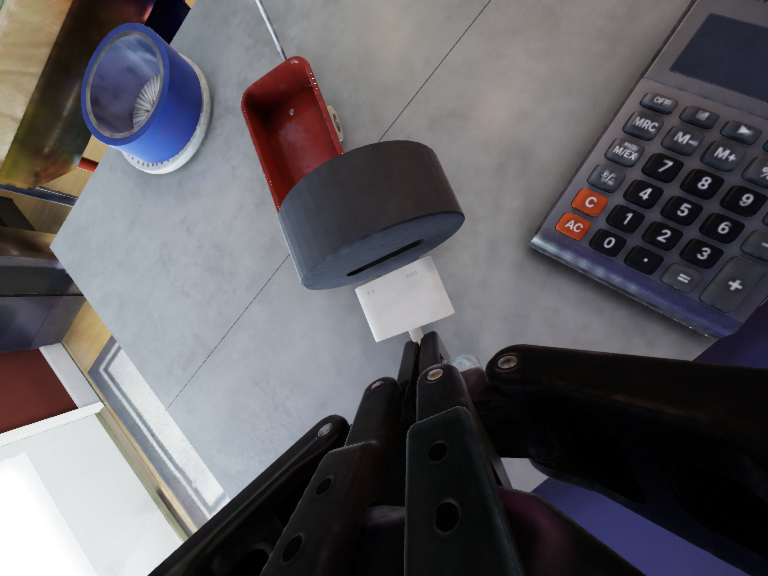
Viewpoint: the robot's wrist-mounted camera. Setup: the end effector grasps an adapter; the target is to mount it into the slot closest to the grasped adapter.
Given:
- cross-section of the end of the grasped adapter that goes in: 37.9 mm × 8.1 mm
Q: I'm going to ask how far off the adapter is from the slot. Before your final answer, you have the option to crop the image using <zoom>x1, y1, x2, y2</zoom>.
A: <zoom>320, 200, 470, 350</zoom>
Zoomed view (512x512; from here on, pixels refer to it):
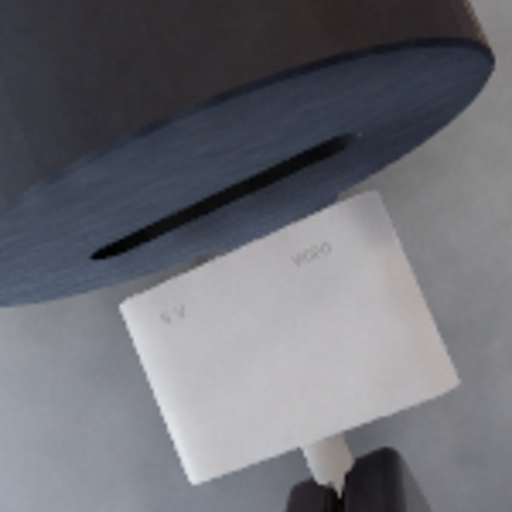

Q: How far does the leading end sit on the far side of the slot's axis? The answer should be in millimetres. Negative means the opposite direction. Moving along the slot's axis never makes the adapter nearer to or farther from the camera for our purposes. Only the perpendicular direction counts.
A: +2

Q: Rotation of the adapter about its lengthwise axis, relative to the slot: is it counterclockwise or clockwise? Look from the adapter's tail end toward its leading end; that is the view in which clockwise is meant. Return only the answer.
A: counterclockwise

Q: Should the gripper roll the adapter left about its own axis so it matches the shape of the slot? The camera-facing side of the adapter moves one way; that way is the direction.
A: no

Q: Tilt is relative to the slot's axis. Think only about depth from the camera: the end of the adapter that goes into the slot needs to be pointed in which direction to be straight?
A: Away from the camera
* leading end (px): (242, 250)
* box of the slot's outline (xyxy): [91, 133, 360, 259]
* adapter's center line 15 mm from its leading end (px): (286, 356)
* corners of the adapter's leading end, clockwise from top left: (111, 306), (370, 187), (379, 192), (136, 303)
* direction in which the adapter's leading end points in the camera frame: [-0.38, -0.92, 0.08]
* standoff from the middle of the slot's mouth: 7 mm
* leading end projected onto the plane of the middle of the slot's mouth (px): (223, 202)
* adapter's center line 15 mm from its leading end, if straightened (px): (286, 356)
